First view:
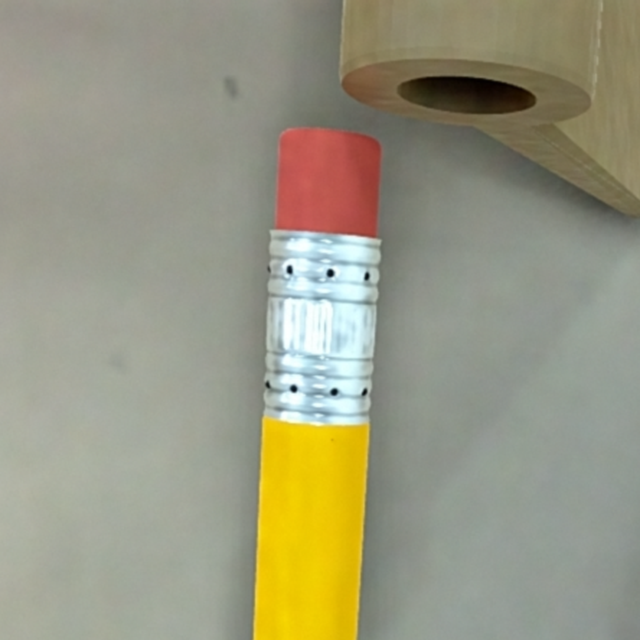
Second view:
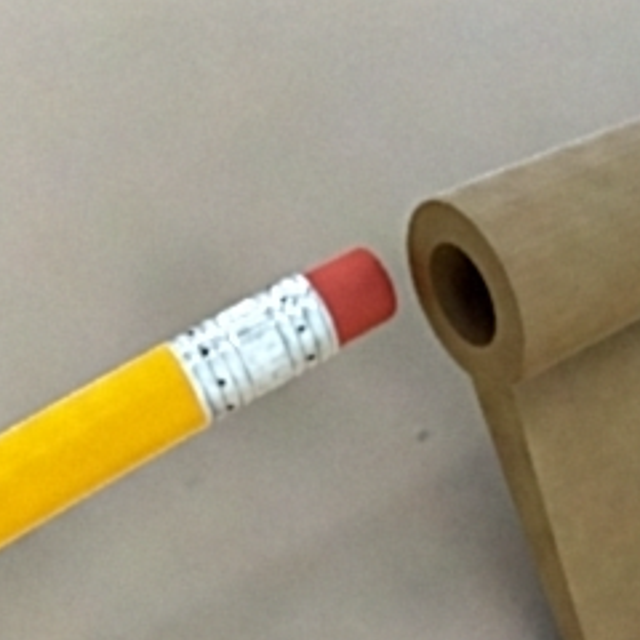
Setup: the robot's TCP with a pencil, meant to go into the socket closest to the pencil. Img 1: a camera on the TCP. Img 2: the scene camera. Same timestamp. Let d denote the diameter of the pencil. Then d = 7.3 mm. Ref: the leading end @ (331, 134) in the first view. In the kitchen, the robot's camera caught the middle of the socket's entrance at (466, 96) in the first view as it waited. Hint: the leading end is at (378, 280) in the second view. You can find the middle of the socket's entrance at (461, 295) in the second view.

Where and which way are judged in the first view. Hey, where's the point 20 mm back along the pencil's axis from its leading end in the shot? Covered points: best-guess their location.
(315, 442)
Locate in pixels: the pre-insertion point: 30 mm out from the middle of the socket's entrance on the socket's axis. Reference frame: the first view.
(434, 569)
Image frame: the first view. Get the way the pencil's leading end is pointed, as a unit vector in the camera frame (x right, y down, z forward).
[0.08, -0.97, -0.21]
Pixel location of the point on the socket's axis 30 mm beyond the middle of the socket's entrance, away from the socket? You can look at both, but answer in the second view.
(107, 465)
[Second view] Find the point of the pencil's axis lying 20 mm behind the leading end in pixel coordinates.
(167, 394)
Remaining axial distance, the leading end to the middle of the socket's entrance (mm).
2 mm
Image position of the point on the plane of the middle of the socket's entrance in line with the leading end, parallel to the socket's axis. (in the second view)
(403, 269)
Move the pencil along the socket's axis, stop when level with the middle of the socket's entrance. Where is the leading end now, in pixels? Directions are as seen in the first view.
(333, 94)
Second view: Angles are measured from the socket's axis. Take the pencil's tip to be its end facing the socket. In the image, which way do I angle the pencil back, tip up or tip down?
Tip down
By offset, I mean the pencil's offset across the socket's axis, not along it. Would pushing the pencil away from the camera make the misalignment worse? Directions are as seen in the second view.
Yes
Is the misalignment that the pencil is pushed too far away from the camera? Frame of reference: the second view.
Yes
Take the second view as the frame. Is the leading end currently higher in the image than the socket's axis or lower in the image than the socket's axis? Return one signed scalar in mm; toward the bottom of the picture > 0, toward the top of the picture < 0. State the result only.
-4
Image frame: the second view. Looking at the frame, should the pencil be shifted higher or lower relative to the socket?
Lower
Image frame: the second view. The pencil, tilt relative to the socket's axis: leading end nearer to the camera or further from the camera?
Nearer
